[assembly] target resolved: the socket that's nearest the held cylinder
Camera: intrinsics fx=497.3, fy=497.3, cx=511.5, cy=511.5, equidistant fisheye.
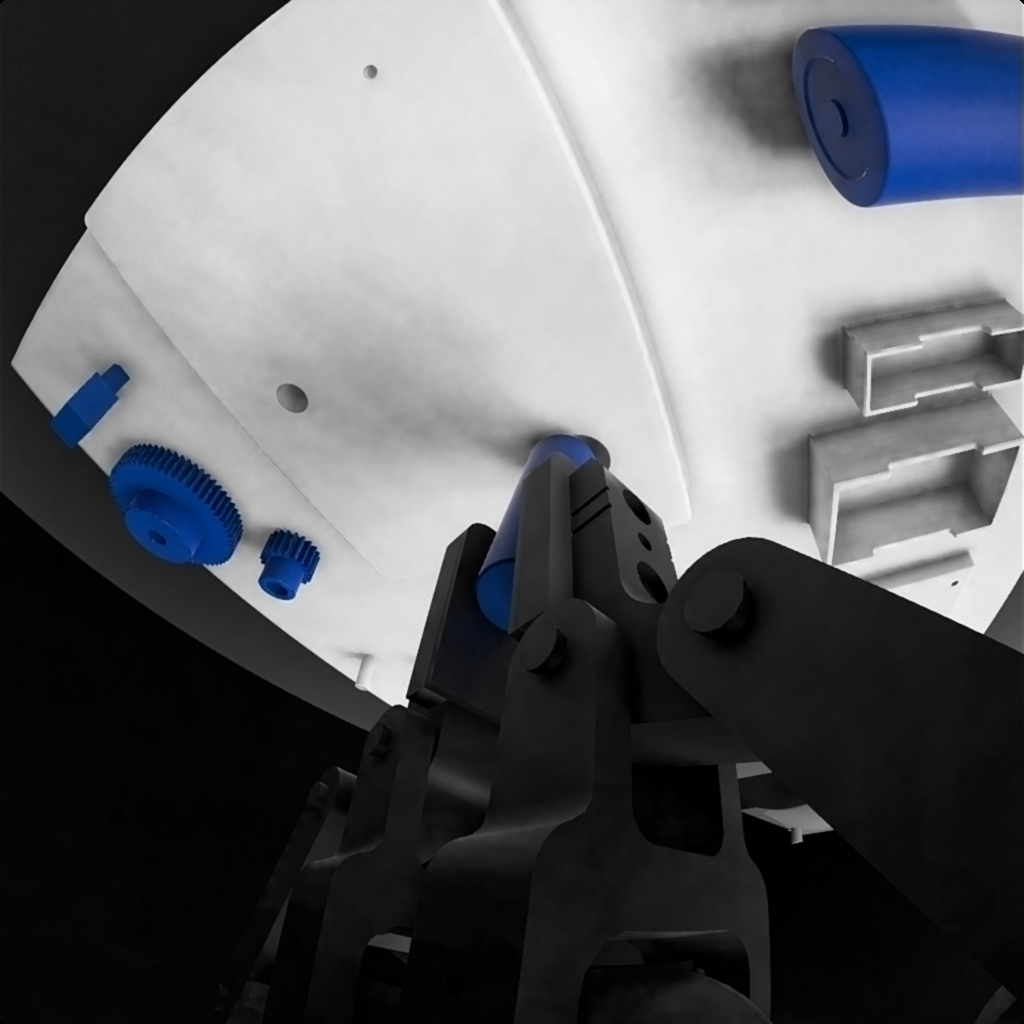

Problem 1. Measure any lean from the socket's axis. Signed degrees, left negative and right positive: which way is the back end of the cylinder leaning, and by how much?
-5°
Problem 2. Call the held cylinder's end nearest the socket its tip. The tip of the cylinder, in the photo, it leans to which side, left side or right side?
right
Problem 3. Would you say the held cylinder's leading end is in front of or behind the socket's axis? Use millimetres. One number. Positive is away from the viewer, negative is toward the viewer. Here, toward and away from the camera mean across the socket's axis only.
-1.8
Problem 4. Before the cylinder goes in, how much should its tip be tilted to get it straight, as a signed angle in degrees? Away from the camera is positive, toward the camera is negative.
-17°
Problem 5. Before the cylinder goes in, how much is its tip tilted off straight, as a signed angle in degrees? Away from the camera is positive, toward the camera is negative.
+17°
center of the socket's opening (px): (575, 461)
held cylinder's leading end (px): (562, 465)
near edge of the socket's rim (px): (577, 434)
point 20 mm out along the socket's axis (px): (573, 523)
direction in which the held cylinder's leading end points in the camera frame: [0.21, -0.51, 0.84]
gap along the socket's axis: 3.4 mm
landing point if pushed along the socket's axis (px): (563, 455)
